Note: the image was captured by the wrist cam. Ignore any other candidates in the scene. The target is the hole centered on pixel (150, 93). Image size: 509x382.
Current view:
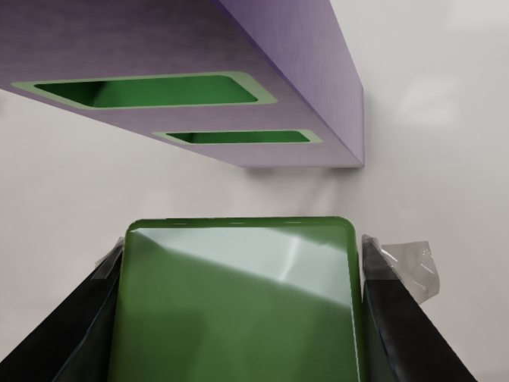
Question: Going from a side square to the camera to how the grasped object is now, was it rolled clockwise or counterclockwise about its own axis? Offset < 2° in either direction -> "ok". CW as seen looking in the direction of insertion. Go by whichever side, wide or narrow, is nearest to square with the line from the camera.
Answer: Counterclockwise
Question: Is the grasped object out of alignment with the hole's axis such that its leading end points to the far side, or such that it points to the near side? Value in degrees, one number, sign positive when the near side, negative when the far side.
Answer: -13
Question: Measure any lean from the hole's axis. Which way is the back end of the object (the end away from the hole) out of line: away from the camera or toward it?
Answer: Toward it
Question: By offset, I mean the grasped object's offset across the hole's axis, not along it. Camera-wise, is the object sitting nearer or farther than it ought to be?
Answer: nearer
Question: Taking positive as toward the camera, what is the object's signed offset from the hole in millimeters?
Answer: +7.1 mm
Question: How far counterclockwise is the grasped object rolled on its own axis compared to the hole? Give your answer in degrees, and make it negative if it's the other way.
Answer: -14
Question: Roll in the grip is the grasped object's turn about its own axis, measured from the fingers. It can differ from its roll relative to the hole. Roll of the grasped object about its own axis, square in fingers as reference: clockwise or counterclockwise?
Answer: Clockwise
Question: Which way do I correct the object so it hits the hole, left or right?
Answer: left
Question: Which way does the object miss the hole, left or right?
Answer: right
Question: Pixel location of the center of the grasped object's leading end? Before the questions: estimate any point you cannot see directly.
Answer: [244, 227]
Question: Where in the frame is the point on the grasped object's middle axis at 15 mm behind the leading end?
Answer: [242, 305]
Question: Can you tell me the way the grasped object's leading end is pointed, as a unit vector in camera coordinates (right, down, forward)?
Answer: [-0.01, -0.89, 0.45]
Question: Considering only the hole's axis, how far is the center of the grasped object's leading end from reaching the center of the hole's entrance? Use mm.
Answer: 28.9 mm
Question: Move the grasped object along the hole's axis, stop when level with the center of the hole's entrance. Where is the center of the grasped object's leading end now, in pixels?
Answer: [249, 92]
